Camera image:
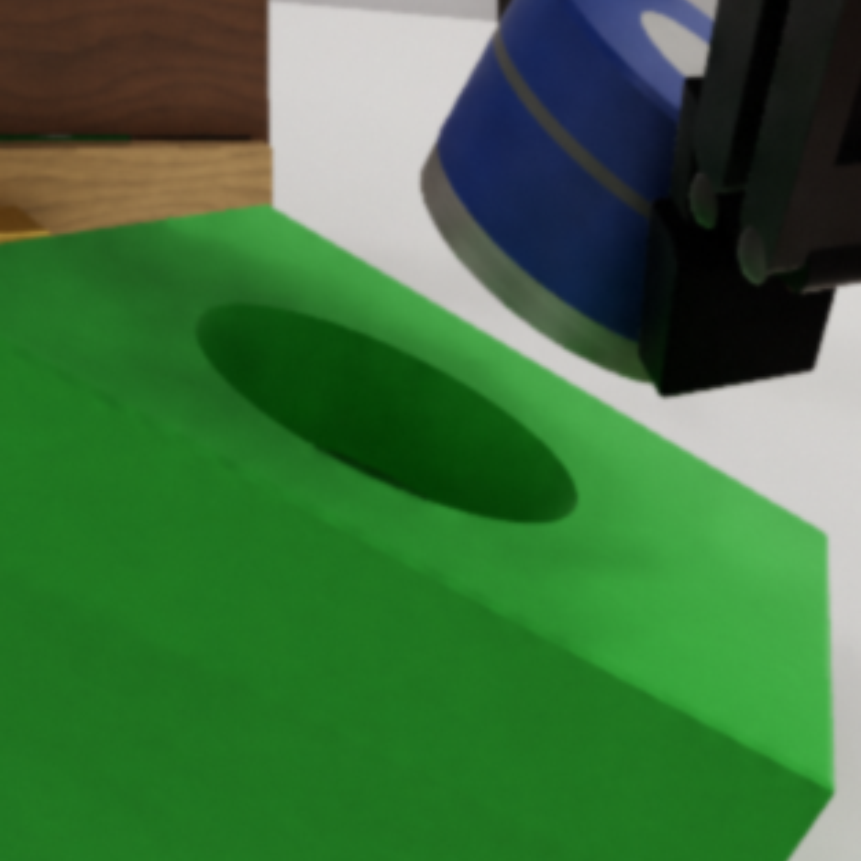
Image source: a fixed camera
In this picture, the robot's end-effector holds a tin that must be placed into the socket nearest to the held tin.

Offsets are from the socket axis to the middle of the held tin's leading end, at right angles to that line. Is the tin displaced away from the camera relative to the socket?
Yes
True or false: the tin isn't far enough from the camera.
False
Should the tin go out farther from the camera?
No
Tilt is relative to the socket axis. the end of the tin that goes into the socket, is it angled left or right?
left
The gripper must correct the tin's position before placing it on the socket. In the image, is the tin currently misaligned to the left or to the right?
To the right
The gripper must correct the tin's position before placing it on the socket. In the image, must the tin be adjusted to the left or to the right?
To the left
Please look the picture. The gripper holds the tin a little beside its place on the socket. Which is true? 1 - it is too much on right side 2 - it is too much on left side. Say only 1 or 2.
1
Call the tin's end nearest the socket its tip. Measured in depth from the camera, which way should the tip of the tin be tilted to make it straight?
Toward the camera
